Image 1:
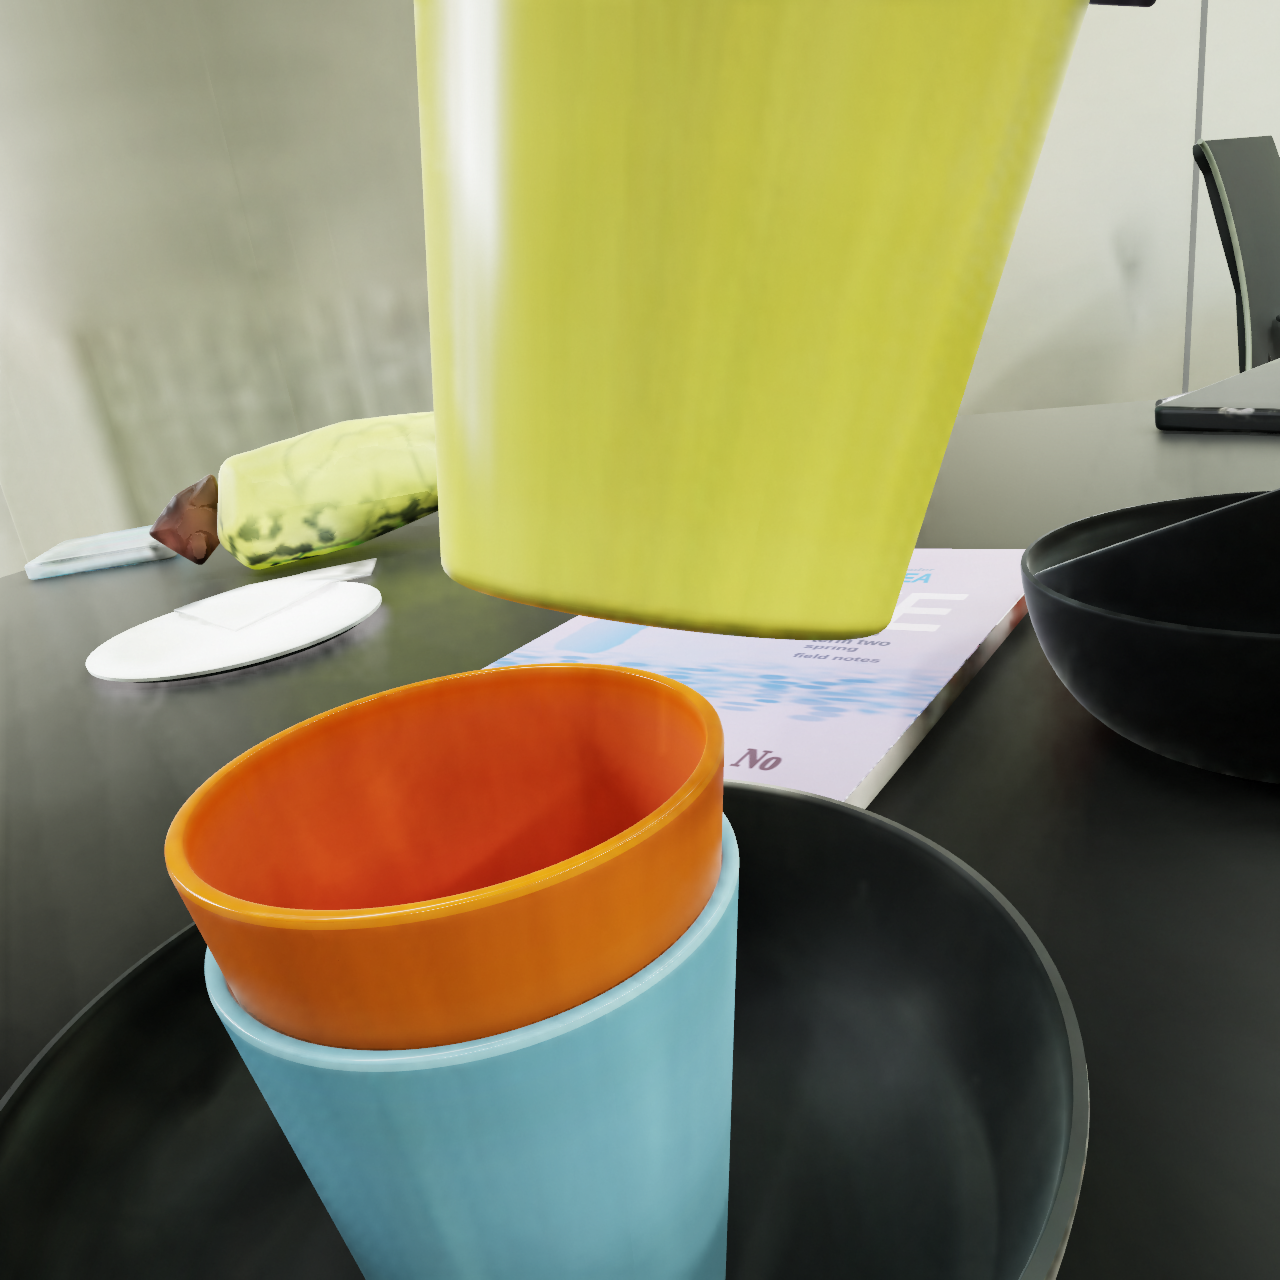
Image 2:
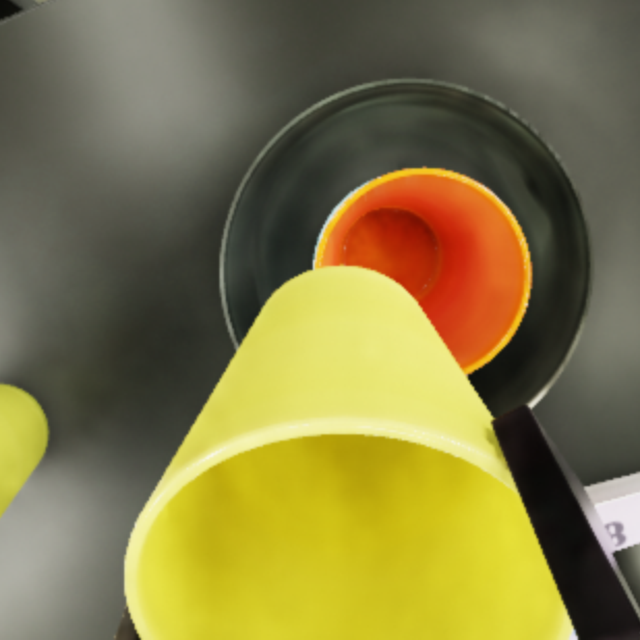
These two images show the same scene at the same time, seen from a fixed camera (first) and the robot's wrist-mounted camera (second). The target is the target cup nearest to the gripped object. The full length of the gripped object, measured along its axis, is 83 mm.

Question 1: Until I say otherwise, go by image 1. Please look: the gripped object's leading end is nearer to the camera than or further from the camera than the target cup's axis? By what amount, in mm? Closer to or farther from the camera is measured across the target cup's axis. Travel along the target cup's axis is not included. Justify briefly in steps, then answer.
Image 1: leading end at [663, 600], target cup at [452, 759]
Image 2: leading end at [341, 342], target cup at [422, 277]
Let g be the gap along the axis, d the offset away from image 1's camera, and s the offset to the right in image 1
s ≈ 31.4 mm
In image 1 it looks 13.0 mm out along the axis: 0.92 g + 0.39 d - 0.04 s = 13.0
In image 2 it looks -11.0 mm out along the axis: 0.24 g + 0.97 d - 0.02 s = -11.0
Solving: g = 22.4 mm, d = -16.2 mm
=> nearer, 16.2 mm
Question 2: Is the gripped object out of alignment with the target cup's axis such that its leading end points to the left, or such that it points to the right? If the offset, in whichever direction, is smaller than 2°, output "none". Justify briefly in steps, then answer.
Leading end at [663, 600]
50 mm back along its center line: [719, 179]
If it were straight, that would be at [601, 164]
The difference has a component of 125.6 px to the right
At about 8.74 px/mm, that's 125.6 / 8.74 = 14.4 mm
Its rear end leans asin(14.4 / 50) = 17° that way, so its leading end points to the left
=> left
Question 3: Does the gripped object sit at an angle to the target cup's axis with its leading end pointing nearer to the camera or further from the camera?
nearer
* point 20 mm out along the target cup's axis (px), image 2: [436, 285]
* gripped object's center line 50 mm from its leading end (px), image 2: [343, 461]
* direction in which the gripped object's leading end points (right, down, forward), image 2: [0.05, -0.34, 0.94]
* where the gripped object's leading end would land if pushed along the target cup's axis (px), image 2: [337, 327]
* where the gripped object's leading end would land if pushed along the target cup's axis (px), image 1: [687, 763]
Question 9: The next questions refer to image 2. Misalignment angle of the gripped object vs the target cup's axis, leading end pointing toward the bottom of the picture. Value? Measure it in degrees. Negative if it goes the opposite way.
-18
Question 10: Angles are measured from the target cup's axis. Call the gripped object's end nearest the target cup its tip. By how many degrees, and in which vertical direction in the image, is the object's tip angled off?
18° up
